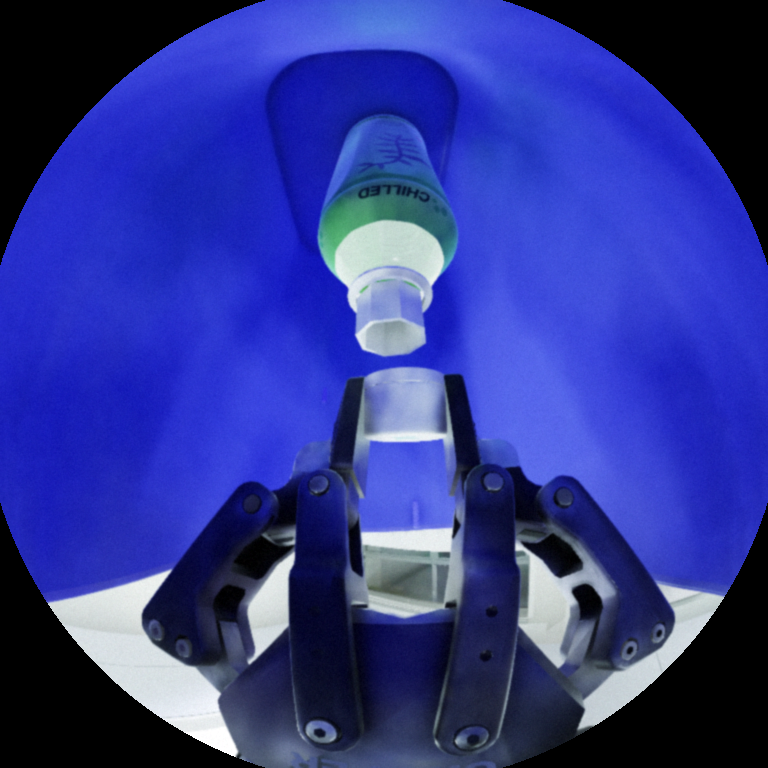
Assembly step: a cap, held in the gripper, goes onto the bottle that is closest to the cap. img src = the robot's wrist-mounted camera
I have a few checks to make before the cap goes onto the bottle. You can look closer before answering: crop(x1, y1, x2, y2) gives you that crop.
crop(300, 260, 520, 480)
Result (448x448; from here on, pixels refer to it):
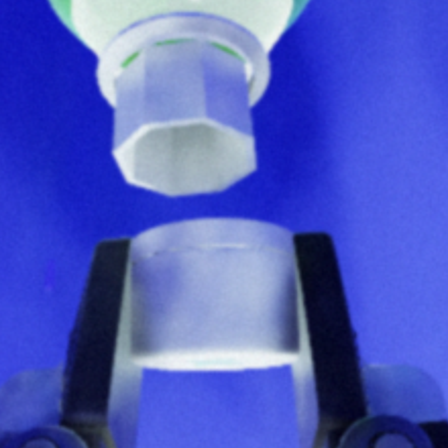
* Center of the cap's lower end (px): [213, 245]
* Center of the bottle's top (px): [187, 161]
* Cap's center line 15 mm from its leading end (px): [216, 329]
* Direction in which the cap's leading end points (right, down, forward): [-0.01, -0.95, 0.30]
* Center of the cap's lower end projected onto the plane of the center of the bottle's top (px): [211, 191]
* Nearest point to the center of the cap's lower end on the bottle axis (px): [188, 218]

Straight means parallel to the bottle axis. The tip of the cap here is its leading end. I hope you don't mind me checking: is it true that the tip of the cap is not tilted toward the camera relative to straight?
No

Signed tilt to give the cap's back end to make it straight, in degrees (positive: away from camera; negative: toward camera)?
-6°

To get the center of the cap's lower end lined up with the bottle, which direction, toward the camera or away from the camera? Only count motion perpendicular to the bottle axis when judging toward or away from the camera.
Toward
